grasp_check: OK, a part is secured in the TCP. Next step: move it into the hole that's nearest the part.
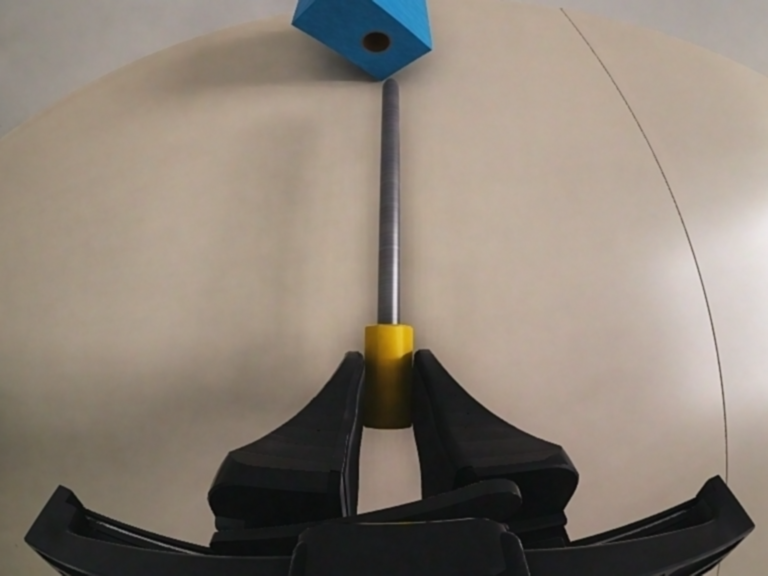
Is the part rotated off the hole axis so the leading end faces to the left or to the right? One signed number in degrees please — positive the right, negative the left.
1
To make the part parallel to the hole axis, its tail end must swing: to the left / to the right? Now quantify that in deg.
Right, 1°
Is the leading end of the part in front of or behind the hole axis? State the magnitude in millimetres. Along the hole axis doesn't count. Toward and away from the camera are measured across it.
Behind, 3.5 mm
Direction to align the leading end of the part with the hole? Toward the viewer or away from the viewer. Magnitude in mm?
Toward, 3.5 mm
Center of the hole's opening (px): [376, 42]
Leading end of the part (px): [390, 81]
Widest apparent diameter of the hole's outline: 27 px
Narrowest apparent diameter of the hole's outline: 19 px
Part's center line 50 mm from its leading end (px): [390, 167]
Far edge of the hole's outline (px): [376, 51]
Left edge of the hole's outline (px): [363, 42]
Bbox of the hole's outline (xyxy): [363, 32, 389, 51]
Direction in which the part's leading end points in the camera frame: [0.01, -0.97, 0.23]
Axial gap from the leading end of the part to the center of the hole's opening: 27.2 mm
